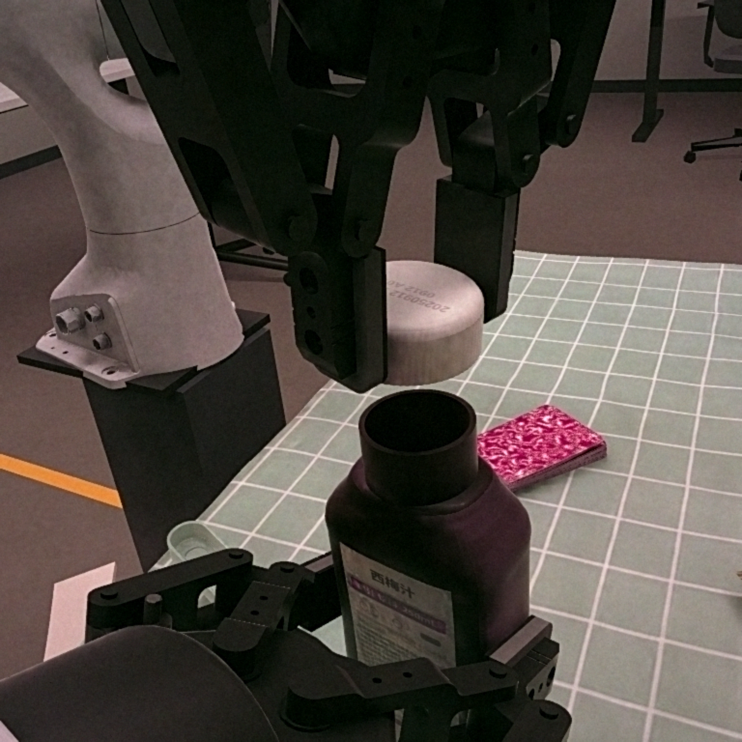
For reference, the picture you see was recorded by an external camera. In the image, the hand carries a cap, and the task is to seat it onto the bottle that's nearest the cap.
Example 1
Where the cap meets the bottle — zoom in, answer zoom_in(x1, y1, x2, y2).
zoom_in(260, 290, 510, 540)
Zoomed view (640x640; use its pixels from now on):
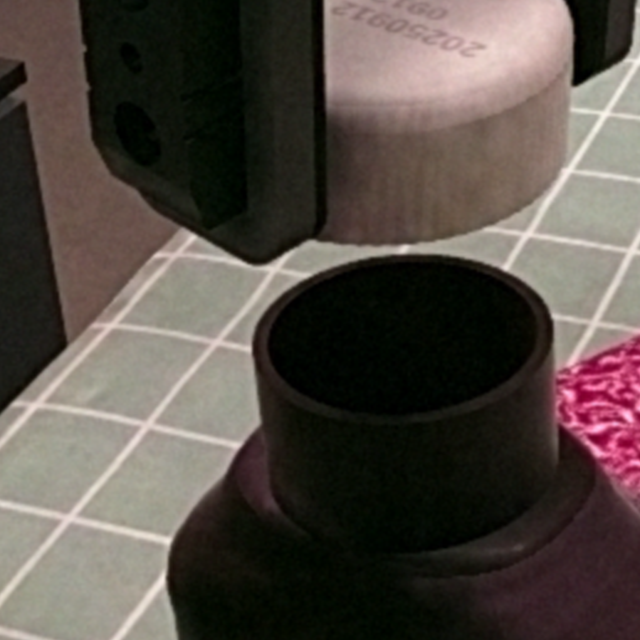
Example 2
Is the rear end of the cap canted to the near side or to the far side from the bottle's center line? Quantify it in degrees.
4° to the near side
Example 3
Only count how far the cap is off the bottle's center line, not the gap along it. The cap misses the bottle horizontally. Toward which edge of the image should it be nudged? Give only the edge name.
right
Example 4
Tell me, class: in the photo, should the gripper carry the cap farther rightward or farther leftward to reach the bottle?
It should carry it farther rightward.
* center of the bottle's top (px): (401, 332)
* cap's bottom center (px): (373, 138)
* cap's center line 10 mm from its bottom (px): (373, 56)
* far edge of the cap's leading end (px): (367, 43)
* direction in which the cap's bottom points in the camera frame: [0.02, 0.83, 0.56]
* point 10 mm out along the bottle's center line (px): (395, 257)
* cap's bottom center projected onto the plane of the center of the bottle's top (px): (388, 338)
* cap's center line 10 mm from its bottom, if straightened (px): (367, 53)
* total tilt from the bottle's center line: 6°
